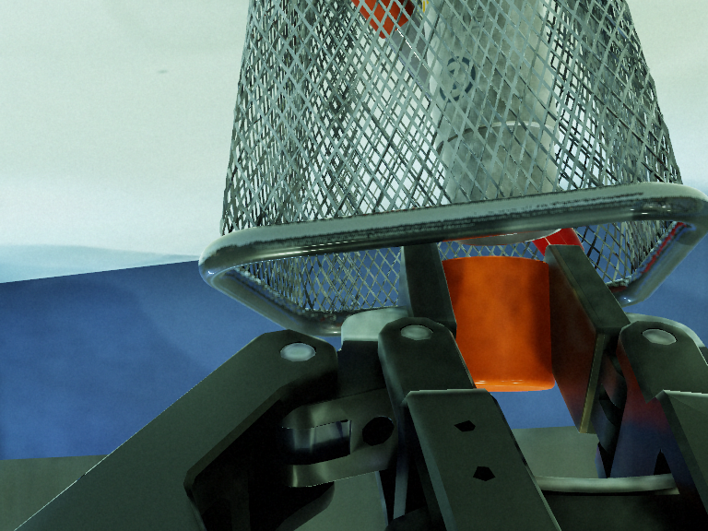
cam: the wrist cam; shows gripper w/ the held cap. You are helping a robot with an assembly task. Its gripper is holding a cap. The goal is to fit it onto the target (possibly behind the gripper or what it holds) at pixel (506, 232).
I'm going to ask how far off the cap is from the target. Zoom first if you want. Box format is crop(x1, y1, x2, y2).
crop(320, 130, 630, 440)
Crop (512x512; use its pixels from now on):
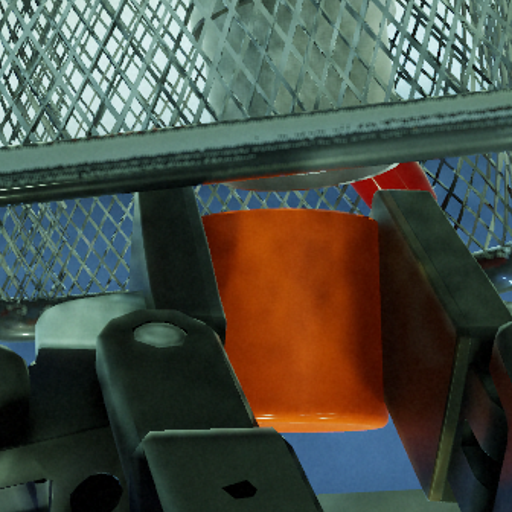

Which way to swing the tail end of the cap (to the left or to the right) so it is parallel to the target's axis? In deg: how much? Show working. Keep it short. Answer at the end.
Leading end at x=274, y=229
20 mm back along its center line: x=278, y=385
If it were straight, that would be at x=291, y=385
The difference has a component of 12.8 px to the left
At about 8.06 px/mm, that's 12.8 / 8.06 = 1.6 mm
Its tail end leans asin(1.6 / 20) = 5° that way, so its leading end points to the right
Final answer: 5° right

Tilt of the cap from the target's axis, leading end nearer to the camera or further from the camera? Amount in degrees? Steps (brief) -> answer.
Leading end at x=274, y=229
20 mm back along its center line: x=278, y=385
If it were straight, that would be at x=291, y=385
The difference has a component of 0.3 px further from the camera
At about 0.82 px/mm, that's 0.3 / 0.82 = 0.4 mm
Its tail end leans asin(0.4 / 20) = 1° that way, so its leading end points nearer to the camera
Final answer: 1° nearer
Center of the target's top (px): x=308, y=168
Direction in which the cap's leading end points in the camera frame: [0.01, -0.98, 0.20]
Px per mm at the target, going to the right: 8.0
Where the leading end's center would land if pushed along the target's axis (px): x=269, y=177
